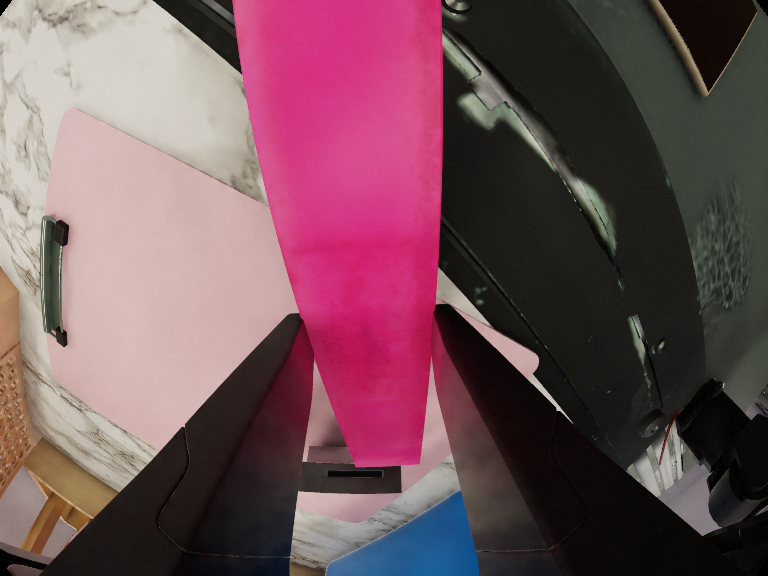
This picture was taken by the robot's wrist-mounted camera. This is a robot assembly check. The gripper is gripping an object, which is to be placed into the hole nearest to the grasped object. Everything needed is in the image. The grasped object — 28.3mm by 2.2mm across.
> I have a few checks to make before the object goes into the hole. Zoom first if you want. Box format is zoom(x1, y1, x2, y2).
zoom(230, 276, 530, 576)
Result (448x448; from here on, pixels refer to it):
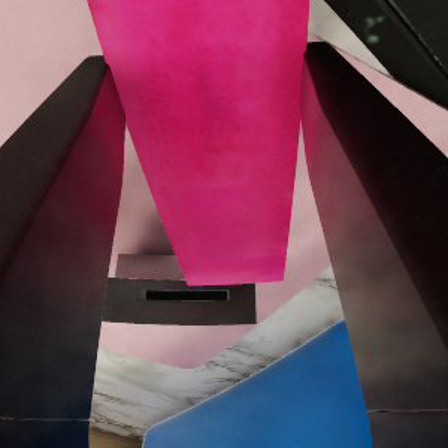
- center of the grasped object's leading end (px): [235, 281]
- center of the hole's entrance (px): [182, 295]
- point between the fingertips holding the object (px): [220, 62]
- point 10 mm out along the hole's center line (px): [180, 295]
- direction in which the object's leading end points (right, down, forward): [0.05, 0.77, 0.64]
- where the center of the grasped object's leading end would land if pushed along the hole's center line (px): [233, 282]
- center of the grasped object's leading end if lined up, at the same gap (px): [180, 295]

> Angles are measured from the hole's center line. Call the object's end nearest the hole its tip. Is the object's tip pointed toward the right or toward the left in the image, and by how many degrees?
Toward the right, 5°

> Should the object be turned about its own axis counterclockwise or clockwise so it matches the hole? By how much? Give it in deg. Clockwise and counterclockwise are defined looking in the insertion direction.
clockwise, 1°

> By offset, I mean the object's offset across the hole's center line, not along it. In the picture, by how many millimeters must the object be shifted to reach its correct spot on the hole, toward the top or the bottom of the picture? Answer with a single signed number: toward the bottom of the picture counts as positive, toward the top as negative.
+4.5 mm

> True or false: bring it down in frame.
True

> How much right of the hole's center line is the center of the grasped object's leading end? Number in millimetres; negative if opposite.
16.2

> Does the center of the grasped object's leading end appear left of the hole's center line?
no

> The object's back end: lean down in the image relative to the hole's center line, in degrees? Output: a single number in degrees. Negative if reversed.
-17
